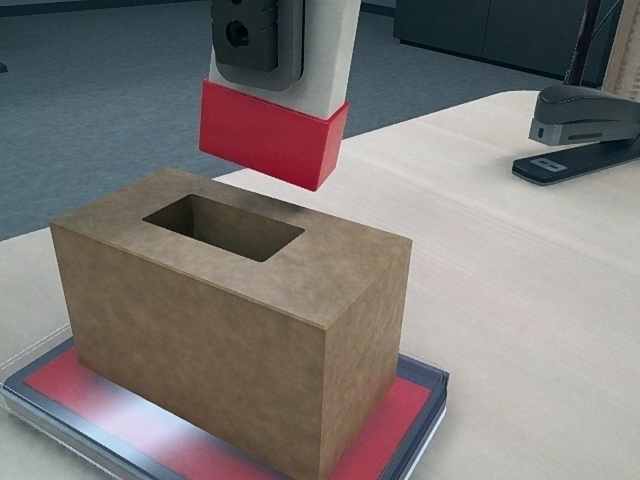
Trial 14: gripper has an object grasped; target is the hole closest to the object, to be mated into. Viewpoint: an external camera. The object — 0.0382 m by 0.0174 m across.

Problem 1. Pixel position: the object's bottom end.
(267, 159)
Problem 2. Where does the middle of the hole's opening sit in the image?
(223, 224)
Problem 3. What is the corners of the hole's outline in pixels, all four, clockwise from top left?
(140, 219), (191, 193), (307, 229), (262, 263)
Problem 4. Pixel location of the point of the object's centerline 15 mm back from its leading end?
(274, 113)
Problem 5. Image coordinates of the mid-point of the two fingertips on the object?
(277, 43)
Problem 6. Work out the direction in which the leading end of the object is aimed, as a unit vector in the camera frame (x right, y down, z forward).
[-0.17, 0.79, 0.59]
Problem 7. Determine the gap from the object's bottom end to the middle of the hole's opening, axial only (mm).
12.1
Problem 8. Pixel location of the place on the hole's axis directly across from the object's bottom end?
(221, 185)
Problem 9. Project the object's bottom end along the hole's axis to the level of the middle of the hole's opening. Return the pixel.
(268, 195)
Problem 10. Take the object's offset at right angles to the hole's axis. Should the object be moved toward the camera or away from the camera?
toward the camera
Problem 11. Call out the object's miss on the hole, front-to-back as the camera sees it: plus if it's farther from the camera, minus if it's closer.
+18.6 mm
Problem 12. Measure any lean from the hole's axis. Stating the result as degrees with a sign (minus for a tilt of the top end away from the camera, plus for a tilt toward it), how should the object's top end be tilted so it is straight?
-8°
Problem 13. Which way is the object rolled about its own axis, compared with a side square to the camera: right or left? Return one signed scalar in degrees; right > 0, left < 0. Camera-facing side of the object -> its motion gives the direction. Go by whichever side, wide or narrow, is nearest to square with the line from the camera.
-22
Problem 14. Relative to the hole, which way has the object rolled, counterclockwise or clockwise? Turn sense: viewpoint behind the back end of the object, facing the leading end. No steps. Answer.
counterclockwise
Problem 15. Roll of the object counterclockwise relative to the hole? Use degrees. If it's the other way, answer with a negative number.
10
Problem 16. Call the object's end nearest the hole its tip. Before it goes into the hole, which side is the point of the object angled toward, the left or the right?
It's angled toward the left.
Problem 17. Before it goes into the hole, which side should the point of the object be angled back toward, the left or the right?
It should be angled back toward the right.
